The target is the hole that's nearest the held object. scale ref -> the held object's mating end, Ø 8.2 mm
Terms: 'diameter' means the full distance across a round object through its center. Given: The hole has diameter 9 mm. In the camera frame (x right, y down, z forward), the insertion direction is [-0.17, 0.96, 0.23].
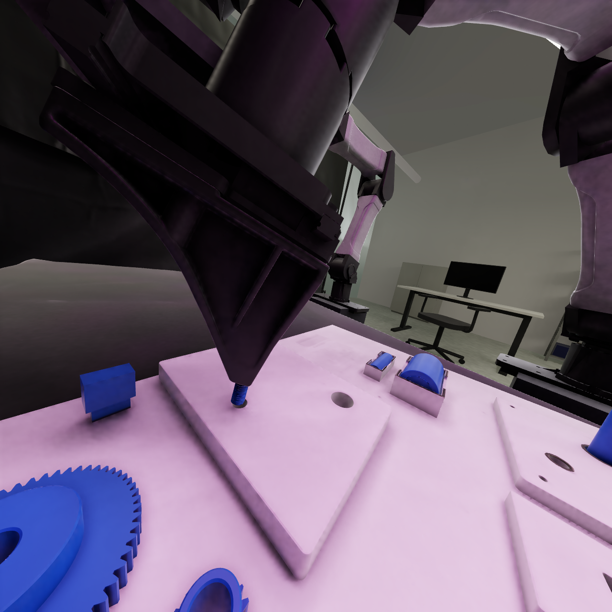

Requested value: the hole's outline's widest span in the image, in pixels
15 px
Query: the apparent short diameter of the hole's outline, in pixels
10 px
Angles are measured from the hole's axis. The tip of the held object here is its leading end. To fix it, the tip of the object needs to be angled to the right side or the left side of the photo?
It needs to be angled to the right side.
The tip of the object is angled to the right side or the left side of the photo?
It is angled to the left side.
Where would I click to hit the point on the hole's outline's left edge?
(232, 402)
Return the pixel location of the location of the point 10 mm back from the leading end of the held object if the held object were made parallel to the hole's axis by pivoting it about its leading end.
(239, 387)
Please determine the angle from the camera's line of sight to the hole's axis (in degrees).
50°
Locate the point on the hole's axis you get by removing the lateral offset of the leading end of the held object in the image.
(240, 398)
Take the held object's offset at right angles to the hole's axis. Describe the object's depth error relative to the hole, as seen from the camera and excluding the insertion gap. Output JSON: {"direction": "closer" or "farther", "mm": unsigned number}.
{"direction": "closer", "mm": 2.7}
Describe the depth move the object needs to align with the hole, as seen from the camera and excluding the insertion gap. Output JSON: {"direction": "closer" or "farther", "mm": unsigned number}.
{"direction": "farther", "mm": 2.7}
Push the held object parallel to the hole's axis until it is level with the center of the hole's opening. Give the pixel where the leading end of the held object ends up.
(237, 405)
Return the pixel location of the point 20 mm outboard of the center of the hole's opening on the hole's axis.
(242, 375)
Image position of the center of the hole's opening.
(239, 402)
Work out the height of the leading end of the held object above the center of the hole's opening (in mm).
3.4 mm
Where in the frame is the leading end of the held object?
(237, 401)
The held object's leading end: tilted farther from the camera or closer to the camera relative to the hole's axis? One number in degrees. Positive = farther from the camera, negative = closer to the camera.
0
